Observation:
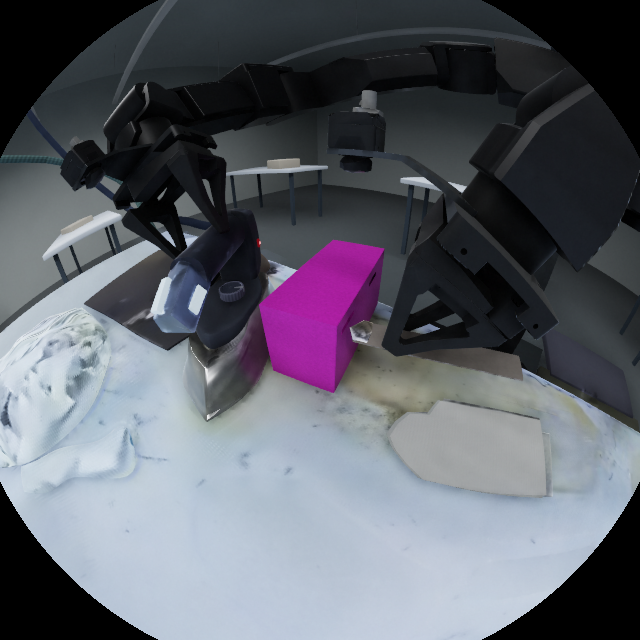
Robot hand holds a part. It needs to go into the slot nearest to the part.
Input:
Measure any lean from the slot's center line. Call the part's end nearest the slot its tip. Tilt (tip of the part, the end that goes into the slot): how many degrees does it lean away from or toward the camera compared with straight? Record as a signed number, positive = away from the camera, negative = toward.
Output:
3°
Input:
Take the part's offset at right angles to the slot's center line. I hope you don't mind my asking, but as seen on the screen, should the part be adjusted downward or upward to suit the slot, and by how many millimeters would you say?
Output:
Upward, 4.7 mm
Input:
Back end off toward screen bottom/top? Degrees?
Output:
Toward screen top, 2°
